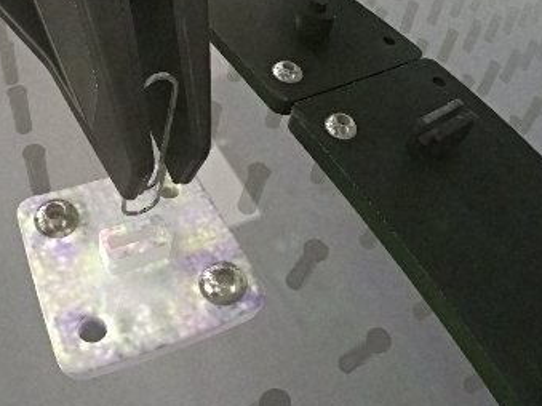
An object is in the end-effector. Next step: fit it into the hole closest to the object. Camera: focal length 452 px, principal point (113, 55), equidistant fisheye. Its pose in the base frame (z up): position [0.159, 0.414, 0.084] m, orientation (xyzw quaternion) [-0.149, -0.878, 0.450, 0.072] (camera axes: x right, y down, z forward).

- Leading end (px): (139, 213)
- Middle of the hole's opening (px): (135, 236)
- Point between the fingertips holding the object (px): (170, 176)
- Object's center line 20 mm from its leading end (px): (150, 146)
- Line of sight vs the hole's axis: 31°
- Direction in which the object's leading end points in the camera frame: [-0.05, 0.78, 0.62]
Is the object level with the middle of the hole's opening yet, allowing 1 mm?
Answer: Yes
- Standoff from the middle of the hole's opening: 0.7 mm
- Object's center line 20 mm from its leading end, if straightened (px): (143, 141)
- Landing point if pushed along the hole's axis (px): (138, 215)
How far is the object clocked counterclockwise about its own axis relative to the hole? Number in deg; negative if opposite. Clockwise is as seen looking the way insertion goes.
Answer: 1
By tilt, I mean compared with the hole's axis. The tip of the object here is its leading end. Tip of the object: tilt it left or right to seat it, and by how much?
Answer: Right by 3°
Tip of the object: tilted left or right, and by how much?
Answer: Left by 3°
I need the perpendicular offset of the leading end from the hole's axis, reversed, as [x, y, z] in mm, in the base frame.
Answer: [2.2, 4.1, 0.0]
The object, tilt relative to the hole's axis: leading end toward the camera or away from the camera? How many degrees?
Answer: 3° away
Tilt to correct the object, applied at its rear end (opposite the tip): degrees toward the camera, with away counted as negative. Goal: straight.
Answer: -3°
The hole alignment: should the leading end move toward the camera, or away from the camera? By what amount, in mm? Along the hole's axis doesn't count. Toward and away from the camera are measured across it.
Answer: 4.7 mm toward
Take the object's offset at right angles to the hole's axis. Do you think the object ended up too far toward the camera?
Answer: No
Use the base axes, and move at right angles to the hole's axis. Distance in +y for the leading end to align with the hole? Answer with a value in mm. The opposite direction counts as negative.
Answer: 4.1
